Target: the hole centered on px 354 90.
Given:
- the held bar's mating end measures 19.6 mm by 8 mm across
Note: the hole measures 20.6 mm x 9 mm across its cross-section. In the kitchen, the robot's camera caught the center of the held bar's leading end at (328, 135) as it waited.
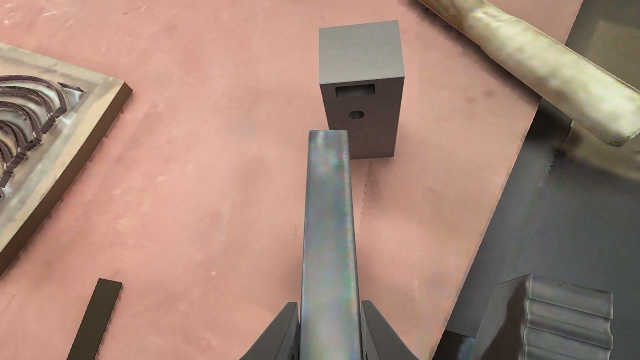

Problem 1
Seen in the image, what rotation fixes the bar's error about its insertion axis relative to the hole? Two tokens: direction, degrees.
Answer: anticlockwise 7

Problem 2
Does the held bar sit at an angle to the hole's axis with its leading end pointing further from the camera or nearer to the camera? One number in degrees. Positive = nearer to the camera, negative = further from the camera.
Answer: -20

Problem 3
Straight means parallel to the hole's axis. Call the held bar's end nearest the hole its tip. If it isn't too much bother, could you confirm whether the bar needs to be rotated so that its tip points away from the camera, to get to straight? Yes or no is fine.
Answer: No

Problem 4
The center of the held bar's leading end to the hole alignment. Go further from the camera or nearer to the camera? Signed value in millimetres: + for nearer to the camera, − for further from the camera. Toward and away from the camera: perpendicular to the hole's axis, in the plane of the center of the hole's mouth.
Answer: 3.8

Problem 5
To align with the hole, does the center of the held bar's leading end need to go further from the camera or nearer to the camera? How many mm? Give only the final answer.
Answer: 3.8 mm nearer
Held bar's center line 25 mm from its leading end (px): (328, 170)
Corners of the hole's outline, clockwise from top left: (334, 87), (375, 83), (374, 94), (335, 97)
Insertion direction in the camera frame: [-0.01, -0.92, 0.38]
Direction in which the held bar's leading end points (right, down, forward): [0.01, -0.74, 0.68]
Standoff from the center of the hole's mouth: 23.3 mm
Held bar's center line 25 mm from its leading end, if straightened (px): (329, 180)
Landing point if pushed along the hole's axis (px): (327, 96)
